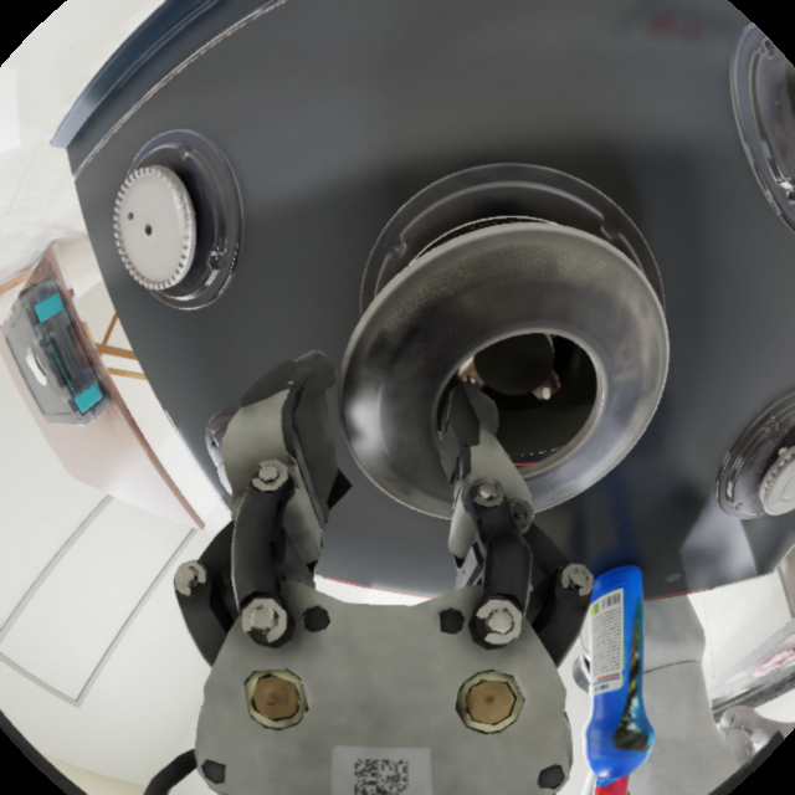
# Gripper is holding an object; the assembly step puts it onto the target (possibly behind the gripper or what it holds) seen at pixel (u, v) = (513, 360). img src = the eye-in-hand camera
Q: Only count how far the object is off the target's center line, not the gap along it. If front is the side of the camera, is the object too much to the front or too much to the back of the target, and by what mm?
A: Too much to the front, 1.3 mm.
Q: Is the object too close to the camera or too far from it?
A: Too close
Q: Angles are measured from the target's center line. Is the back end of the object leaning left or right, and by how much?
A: Right, 17°
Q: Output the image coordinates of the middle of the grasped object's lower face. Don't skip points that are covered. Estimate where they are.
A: (520, 408)
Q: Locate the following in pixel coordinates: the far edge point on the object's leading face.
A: (514, 514)
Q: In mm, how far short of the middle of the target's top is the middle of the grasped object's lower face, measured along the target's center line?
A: 42.9 mm
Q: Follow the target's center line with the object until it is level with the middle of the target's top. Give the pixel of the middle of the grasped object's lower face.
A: (519, 357)
